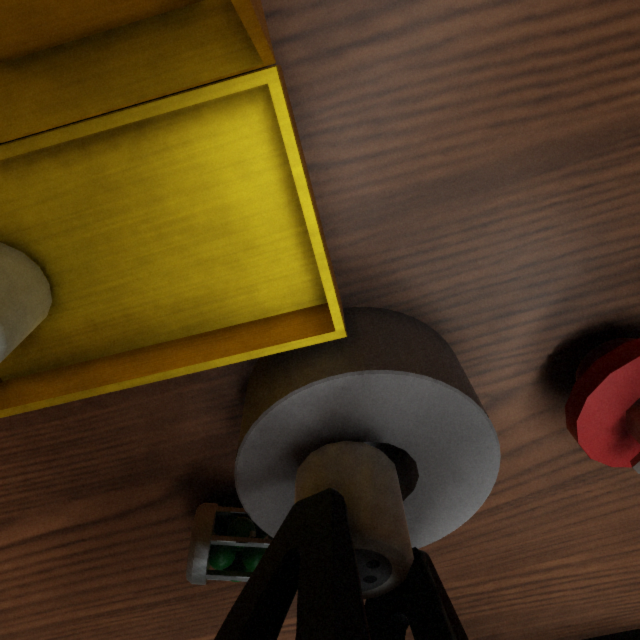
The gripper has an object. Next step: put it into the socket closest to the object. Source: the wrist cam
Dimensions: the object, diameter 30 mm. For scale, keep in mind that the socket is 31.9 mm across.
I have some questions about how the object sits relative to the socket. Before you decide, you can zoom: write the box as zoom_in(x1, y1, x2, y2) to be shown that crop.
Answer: zoom_in(210, 330, 460, 580)
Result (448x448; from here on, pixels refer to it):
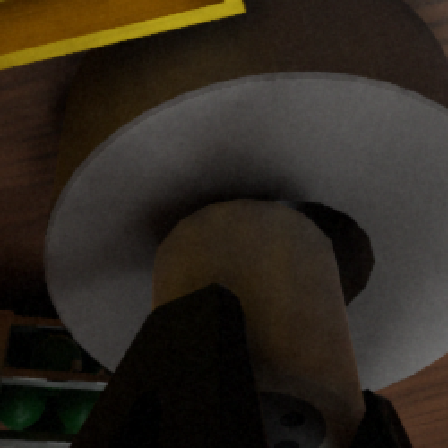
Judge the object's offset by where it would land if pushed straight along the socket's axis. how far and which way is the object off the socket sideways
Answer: 6.5 mm left
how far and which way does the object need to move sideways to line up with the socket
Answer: 6.5 mm right
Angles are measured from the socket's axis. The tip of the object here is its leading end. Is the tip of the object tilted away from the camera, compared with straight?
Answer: No
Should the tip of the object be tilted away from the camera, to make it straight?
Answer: Yes
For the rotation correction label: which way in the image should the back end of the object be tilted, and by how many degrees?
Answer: Right, 2°
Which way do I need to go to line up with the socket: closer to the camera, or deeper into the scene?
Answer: Deeper into the scene.
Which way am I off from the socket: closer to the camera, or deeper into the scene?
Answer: Closer to the camera.
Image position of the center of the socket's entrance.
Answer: (283, 268)
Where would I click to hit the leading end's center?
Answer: (243, 256)
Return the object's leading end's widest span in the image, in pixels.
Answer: 174 px
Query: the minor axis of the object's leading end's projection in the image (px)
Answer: 118 px
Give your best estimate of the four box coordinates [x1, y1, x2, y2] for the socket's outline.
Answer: [192, 201, 373, 328]
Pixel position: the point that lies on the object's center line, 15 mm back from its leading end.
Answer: (249, 335)
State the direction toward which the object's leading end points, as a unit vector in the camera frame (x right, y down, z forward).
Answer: [-0.02, -0.52, 0.85]
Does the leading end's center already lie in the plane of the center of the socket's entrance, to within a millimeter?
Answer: no
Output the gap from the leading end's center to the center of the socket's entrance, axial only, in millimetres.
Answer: 3.5 mm
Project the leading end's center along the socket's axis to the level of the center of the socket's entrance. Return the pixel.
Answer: (241, 240)
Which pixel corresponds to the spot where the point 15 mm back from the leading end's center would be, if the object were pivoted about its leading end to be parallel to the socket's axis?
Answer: (252, 333)
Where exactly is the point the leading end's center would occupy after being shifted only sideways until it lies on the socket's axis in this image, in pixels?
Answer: (285, 284)
